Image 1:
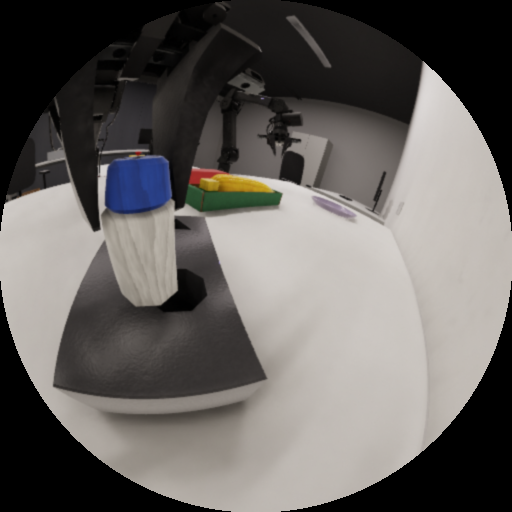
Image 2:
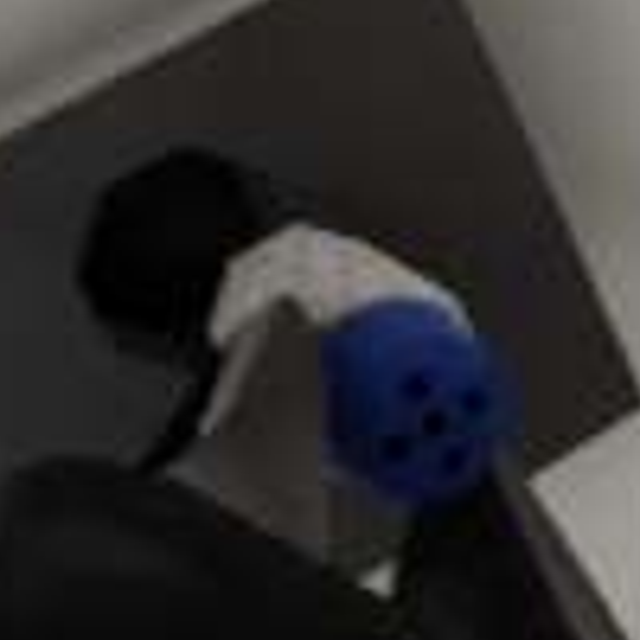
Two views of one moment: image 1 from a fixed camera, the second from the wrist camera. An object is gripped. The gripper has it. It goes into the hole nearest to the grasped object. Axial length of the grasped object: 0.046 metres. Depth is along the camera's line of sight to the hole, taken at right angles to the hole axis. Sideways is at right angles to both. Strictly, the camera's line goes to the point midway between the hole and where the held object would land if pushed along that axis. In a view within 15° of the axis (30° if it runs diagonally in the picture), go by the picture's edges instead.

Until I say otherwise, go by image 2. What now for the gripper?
Tilt the object's tail end 2 degrees left and 2 degrees up in the image, pivoting on its leading end. Move the object 11.7 mm left and 5.7 mm up in the image. Then guide it straight in.

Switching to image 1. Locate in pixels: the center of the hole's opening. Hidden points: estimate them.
(175, 287)

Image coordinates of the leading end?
(150, 286)

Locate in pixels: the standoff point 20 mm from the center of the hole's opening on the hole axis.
(175, 250)

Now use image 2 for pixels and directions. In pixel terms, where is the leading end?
(298, 315)

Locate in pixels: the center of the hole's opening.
(191, 262)

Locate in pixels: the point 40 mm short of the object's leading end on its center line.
(413, 407)

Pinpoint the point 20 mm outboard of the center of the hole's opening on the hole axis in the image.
(226, 292)

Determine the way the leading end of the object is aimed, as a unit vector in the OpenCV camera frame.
[-0.31, -0.13, 0.94]

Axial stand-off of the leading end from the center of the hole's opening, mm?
8.6 mm

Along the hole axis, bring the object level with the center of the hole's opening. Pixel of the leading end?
(281, 301)

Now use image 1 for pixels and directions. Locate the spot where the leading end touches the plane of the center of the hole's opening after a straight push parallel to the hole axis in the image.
(153, 301)
